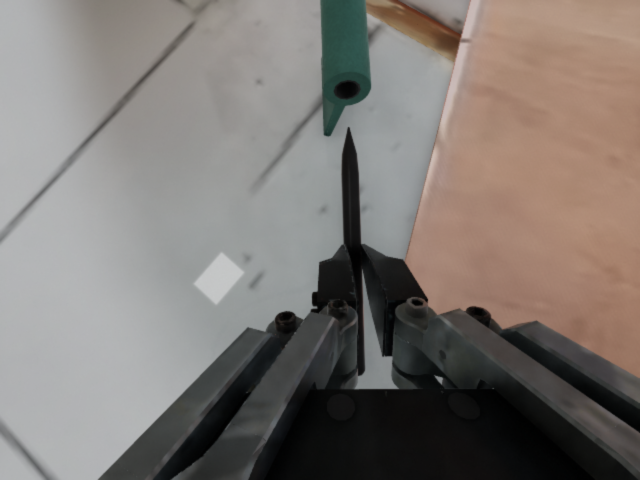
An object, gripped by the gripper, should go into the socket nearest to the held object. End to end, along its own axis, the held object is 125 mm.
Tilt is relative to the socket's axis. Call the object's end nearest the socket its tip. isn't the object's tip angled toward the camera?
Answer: yes
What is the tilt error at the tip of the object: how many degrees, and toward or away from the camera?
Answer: 9° toward the camera
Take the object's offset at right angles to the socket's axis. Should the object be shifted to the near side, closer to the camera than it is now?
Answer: No
